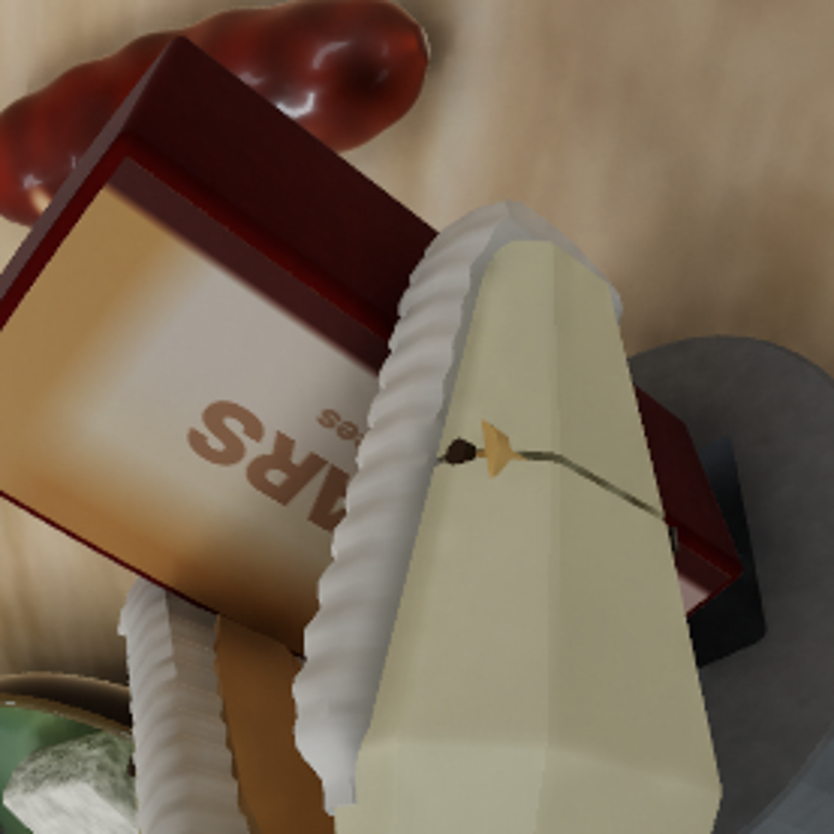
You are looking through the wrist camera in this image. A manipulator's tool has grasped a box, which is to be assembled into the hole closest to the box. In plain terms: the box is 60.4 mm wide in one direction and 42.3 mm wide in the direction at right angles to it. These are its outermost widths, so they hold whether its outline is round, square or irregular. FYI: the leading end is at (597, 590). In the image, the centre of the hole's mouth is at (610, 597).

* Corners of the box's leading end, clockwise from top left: (479, 600), (688, 423), (750, 574), (503, 759)
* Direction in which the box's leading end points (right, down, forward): [0.69, 0.53, 0.50]
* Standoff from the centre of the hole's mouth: 3 mm
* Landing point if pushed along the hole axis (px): (609, 597)
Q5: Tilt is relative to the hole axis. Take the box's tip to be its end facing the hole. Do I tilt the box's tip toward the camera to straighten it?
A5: No.
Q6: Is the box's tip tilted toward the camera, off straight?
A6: Yes.
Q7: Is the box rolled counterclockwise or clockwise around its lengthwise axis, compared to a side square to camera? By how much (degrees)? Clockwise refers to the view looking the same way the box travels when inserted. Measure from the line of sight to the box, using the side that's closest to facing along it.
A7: Clockwise, 31°
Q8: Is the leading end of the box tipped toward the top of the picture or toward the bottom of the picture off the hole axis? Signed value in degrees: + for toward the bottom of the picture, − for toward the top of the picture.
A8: 0
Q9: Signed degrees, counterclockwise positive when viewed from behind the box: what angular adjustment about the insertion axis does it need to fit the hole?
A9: -12
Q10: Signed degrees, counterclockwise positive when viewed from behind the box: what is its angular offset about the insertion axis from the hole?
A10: +12
